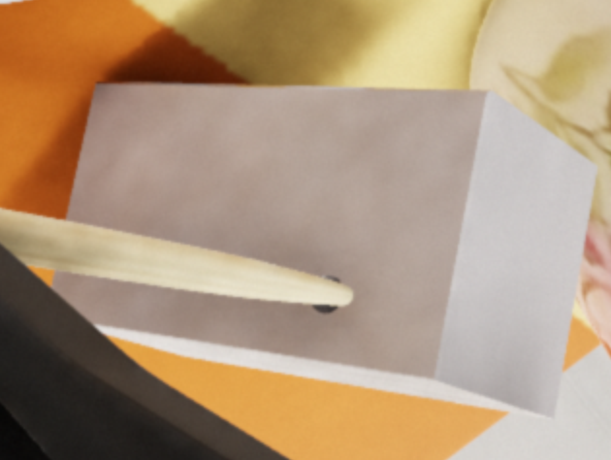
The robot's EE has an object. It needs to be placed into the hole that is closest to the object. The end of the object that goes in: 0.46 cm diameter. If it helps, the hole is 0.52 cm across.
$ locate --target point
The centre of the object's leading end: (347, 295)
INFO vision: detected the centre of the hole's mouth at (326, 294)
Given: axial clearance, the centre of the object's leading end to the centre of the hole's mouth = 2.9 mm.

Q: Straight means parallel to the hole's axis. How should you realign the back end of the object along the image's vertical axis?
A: Tilt it up
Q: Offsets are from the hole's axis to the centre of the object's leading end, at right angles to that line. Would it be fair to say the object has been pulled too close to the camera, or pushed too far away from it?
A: pulled
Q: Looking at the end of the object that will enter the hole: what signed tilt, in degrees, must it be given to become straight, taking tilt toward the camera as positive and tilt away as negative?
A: -7°
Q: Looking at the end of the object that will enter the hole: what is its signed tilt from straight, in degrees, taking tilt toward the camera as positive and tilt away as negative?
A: 7°
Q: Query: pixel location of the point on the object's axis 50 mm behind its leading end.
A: (53, 246)
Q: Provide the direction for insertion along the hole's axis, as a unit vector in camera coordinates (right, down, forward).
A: [0.59, 0.22, 0.77]
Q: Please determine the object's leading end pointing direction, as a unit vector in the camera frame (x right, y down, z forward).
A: [0.71, 0.13, 0.69]
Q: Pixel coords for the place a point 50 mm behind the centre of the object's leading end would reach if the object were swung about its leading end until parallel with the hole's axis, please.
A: (108, 202)
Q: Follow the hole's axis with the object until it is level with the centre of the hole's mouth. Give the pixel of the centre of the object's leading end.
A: (358, 300)
